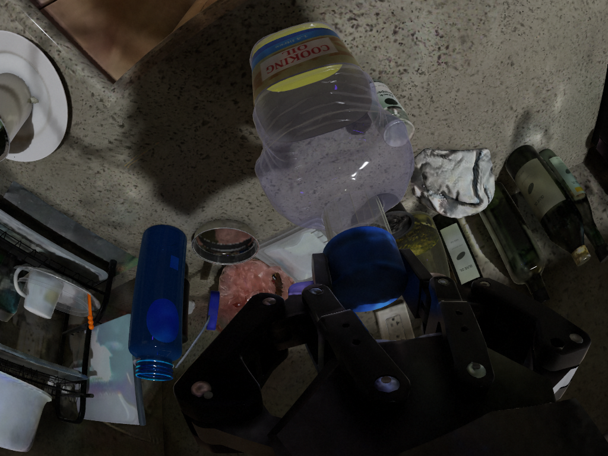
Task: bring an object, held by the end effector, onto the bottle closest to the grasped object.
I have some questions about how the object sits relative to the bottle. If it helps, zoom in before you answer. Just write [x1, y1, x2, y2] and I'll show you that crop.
[290, 190, 430, 330]
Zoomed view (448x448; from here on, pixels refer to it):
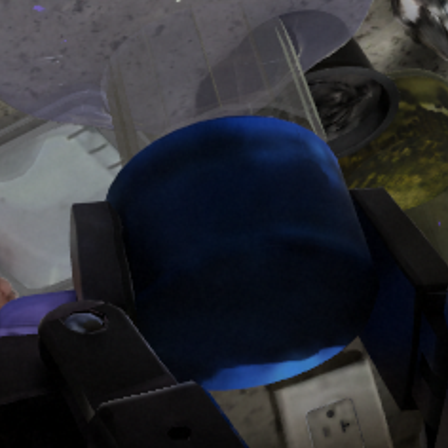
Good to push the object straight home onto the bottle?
Not yet. Swing the object's tail end 9° to the far side, pivoting on its leading end. Shift the object 2 mm right. Then push it straight on.
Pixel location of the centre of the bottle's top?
(227, 165)
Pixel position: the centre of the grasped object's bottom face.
(222, 197)
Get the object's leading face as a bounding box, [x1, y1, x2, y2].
[102, 111, 338, 269]
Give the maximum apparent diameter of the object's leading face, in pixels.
240 px
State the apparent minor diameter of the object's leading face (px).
152 px
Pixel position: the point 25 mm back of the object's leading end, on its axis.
(250, 318)
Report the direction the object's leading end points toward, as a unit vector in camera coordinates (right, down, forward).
[-0.07, -0.71, 0.70]
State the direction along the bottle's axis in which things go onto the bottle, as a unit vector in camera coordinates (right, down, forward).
[-0.13, -0.80, 0.59]
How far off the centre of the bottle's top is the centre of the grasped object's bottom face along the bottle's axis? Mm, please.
6 mm
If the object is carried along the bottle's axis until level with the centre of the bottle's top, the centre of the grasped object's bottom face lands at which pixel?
(214, 169)
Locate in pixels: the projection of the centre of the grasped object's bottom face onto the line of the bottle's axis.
(235, 192)
